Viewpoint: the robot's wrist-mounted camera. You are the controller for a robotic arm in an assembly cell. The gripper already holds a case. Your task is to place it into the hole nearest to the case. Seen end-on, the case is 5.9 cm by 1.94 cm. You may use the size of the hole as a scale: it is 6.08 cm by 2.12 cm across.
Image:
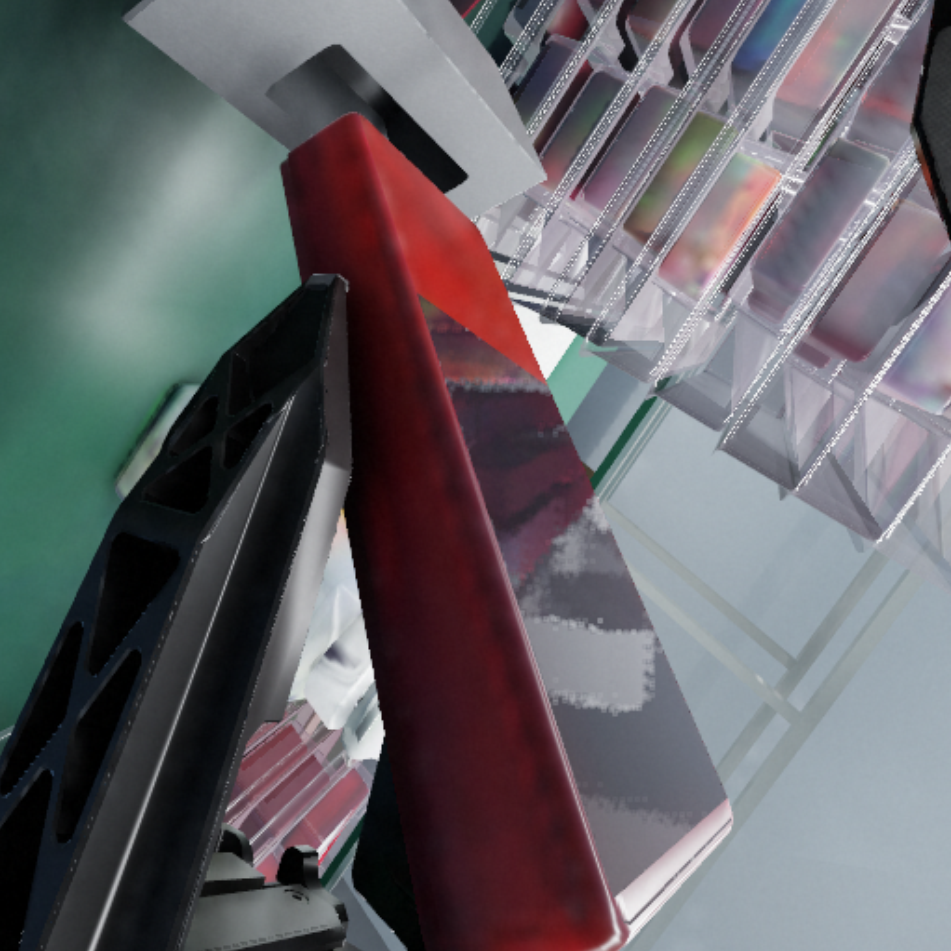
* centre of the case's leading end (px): (389, 193)
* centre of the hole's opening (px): (377, 139)
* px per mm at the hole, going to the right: 4.0
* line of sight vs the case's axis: 50°
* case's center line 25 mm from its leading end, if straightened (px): (409, 283)
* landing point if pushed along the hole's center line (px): (377, 140)

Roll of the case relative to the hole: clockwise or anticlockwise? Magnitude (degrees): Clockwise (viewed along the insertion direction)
1° clockwise

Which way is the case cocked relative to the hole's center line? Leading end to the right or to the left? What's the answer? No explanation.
left

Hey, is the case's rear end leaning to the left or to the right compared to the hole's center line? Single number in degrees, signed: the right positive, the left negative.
4

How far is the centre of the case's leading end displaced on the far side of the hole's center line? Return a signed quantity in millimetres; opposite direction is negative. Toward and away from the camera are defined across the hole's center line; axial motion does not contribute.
0.3
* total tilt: 4°
